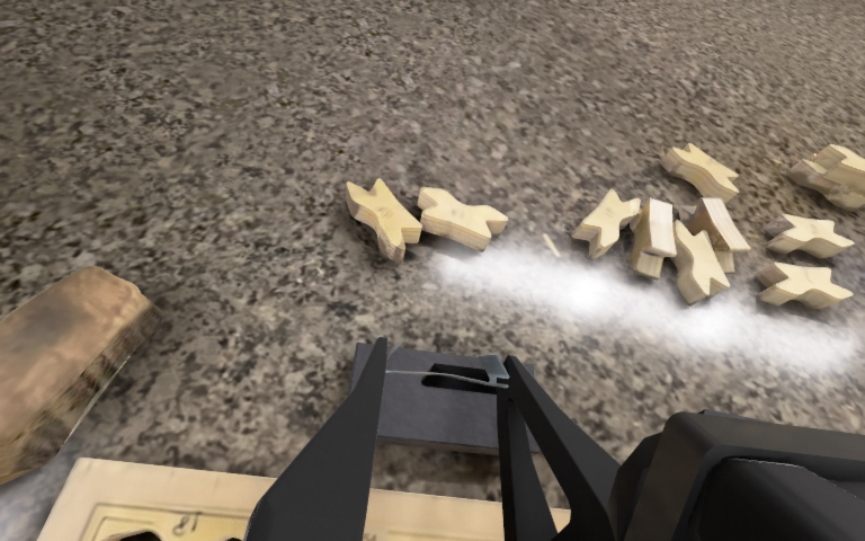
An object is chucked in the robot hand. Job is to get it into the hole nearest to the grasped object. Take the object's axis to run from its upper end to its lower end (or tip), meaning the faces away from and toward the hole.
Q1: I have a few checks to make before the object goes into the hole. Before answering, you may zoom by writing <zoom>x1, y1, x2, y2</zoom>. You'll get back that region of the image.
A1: <zoom>190, 170, 540, 520</zoom>
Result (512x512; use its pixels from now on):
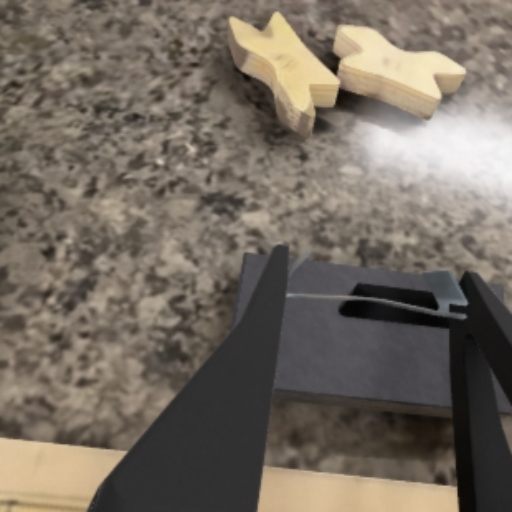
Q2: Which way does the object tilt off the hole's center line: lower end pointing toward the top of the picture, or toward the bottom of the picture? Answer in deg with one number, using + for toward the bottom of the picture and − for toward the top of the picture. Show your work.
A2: Lower end at [361, 284]
20 mm back along its center line: [376, 283]
If it were straight, that would be at [374, 258]
The difference has a component of 24.3 px toward the bottom of the picture
At about 3.94 px/mm, that's 24.3 / 3.94 = 6.2 mm
Its upper end leans asin(6.2 / 20) = 18° that way, so its lower end points toward the top of the picture
So: -18
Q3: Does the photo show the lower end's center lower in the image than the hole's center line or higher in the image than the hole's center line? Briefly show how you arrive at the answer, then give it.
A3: Lower end at [361, 284], hole at [407, 306]
Gap along the axis ≈ 40.0 mm
Pushed straight in, it lands at [340, 322]
Its miss has a component of 19.7 px toward the bottom of the picture
Scale that way ≈ 2.98 px/mm
Offset = 19.7 / 2.98 = 6.6 mm
So: Lower
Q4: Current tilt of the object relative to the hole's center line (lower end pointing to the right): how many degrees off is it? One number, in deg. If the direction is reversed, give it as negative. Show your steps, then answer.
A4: Lower end at [361, 284]
20 mm back along its center line: [376, 283]
If it were straight, that would be at [374, 258]
The difference has a component of 1.7 px to the right
At about 4.03 px/mm, that's 1.7 / 4.03 = 0.4 mm
Its upper end leans asin(0.4 / 20) = 1° that way, so its lower end points to the left
So: -1
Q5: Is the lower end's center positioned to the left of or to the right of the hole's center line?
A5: Left
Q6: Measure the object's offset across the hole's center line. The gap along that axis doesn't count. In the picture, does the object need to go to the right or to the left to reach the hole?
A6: It needs to go to the right.
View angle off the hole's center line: 22°
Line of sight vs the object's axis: 11°
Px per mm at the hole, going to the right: 2.9
